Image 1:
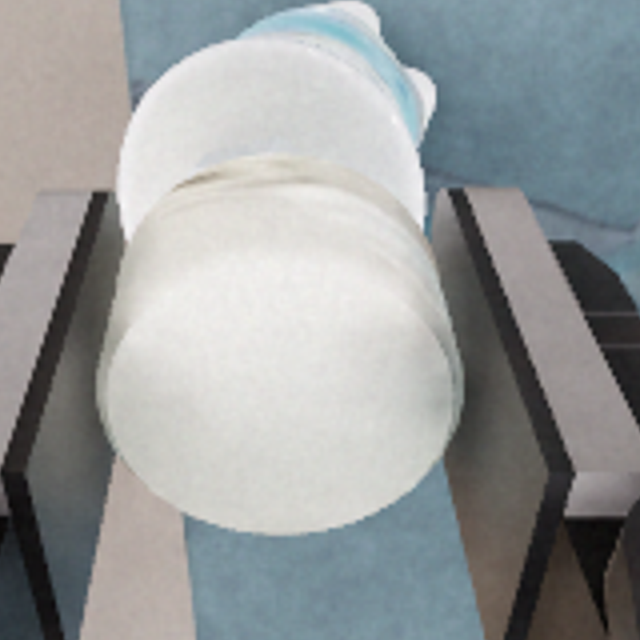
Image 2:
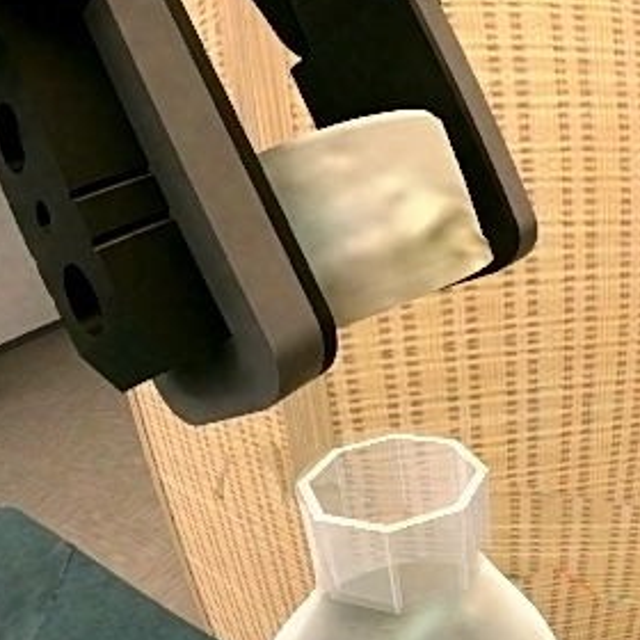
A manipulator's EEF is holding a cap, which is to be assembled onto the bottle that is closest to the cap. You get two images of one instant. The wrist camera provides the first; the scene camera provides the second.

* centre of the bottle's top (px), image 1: (253, 253)
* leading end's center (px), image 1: (277, 301)
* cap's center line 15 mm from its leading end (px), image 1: (278, 396)
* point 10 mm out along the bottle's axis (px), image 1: (245, 276)
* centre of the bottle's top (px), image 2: (391, 476)
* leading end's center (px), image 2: (355, 300)
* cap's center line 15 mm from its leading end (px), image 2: (308, 175)
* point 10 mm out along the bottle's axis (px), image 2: (383, 409)
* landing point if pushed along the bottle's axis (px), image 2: (383, 497)
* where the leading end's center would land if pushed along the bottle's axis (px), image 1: (290, 236)
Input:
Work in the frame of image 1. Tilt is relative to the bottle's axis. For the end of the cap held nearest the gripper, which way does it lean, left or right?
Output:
right
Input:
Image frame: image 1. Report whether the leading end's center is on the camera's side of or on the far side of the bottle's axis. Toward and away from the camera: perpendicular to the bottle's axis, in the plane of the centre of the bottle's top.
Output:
camera's side
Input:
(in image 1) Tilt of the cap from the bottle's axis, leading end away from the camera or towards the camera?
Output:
towards
